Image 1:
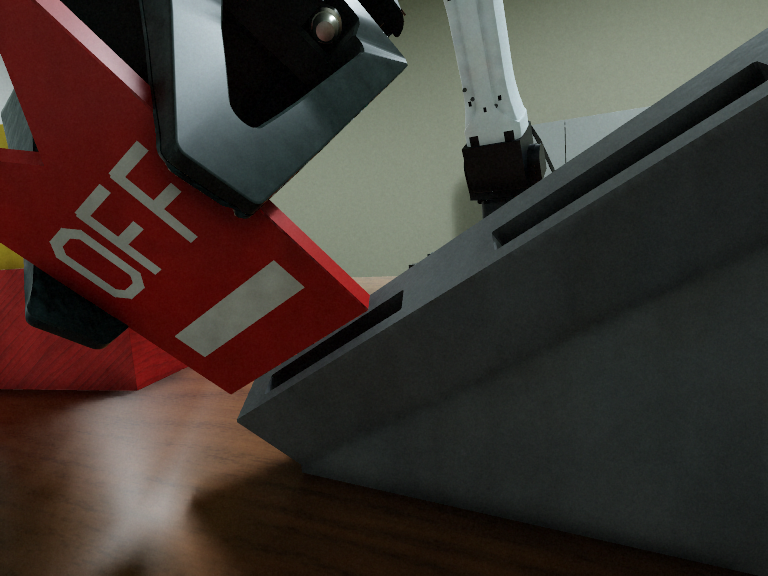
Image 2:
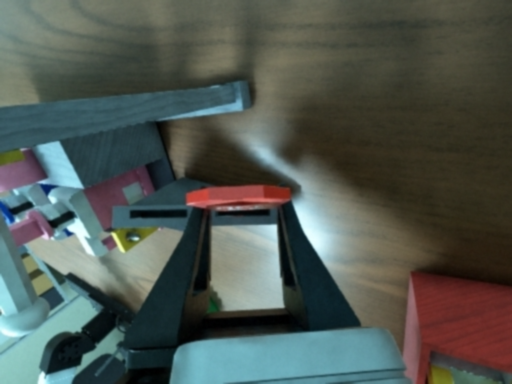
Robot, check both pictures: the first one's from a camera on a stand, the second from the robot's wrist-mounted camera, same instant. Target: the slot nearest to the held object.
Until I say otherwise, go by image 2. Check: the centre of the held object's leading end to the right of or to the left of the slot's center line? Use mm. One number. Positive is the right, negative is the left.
2.7

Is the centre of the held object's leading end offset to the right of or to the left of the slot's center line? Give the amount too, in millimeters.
2.7 mm right

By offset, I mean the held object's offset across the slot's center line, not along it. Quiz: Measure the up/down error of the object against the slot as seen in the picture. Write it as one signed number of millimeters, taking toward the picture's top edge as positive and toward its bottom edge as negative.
+4.7 mm

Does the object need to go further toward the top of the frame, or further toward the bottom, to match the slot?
Further toward the bottom

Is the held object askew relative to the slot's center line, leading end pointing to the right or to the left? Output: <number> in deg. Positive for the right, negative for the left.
3

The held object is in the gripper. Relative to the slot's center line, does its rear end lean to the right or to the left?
Left

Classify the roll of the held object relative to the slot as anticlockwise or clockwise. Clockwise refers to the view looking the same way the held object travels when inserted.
Anticlockwise

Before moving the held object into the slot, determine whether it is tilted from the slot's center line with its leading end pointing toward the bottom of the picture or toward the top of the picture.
Down

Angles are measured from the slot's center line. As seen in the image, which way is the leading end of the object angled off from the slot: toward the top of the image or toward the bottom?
bottom

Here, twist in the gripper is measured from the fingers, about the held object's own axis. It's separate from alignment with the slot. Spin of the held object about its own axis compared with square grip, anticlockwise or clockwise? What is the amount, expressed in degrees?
1° anticlockwise

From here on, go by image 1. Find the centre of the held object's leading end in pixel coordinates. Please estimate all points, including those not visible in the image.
(295, 348)

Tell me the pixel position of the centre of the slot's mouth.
(328, 346)

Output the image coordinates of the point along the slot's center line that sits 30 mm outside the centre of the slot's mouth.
(226, 261)

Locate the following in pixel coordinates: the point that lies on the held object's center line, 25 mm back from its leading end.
(204, 277)

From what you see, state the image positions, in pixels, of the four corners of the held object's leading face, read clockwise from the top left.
(237, 379), (370, 294), (369, 310), (230, 395)

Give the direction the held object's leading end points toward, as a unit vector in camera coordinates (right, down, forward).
[0.64, 0.63, 0.45]

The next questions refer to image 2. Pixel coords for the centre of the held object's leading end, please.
(246, 206)

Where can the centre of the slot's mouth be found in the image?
(242, 212)

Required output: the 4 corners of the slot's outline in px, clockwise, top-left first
(214, 208), (270, 207), (270, 215), (214, 217)

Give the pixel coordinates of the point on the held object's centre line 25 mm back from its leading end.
(244, 204)

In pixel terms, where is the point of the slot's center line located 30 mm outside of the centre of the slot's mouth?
(242, 213)

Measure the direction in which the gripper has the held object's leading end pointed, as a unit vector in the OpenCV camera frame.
[-0.01, 0.12, 0.99]

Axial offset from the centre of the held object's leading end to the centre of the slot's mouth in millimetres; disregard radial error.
6.4 mm

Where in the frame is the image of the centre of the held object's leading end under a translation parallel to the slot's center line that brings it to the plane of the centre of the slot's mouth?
(245, 206)

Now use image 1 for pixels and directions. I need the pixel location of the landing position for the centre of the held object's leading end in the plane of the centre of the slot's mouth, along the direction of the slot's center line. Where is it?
(316, 365)

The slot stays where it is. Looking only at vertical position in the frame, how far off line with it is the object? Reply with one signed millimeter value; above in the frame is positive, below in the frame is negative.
-5.1 mm

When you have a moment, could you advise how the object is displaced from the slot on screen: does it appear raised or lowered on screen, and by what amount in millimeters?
Lowered, 5.1 mm

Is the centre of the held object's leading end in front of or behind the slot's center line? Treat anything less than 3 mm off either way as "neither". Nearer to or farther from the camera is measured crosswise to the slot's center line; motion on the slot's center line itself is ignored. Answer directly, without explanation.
neither
